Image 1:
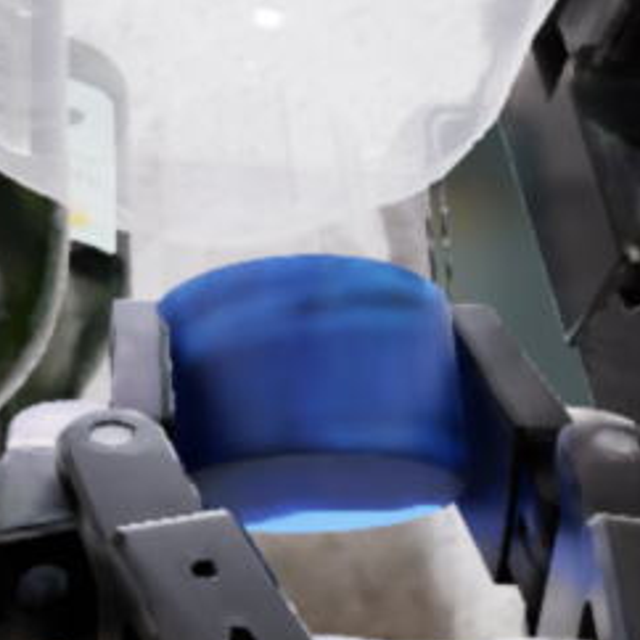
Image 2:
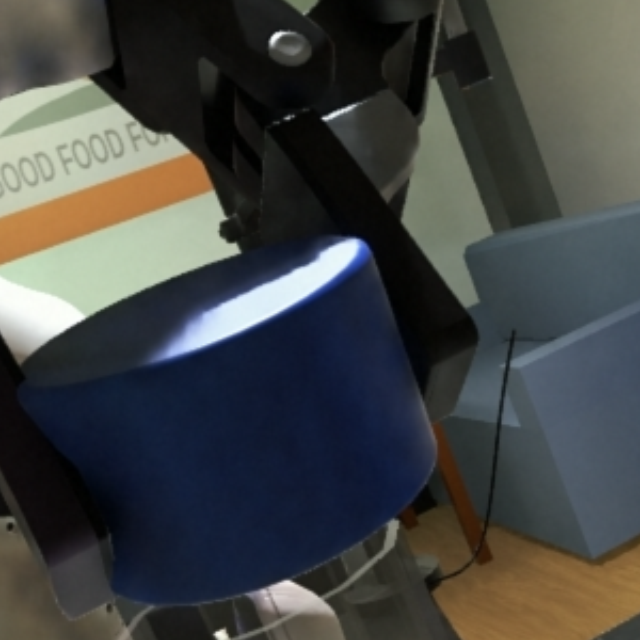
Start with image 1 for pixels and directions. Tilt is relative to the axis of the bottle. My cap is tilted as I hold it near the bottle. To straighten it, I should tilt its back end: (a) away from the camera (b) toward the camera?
b
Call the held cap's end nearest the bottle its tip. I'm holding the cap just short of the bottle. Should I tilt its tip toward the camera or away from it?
Away from the camera.
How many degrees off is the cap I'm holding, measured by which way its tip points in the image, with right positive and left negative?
4°
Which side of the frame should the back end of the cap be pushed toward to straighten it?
Right
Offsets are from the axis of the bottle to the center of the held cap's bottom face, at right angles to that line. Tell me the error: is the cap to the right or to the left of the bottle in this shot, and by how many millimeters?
To the right, 5 millimeters
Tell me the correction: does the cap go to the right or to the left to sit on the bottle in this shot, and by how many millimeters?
To the left, 5 millimeters
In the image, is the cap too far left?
No
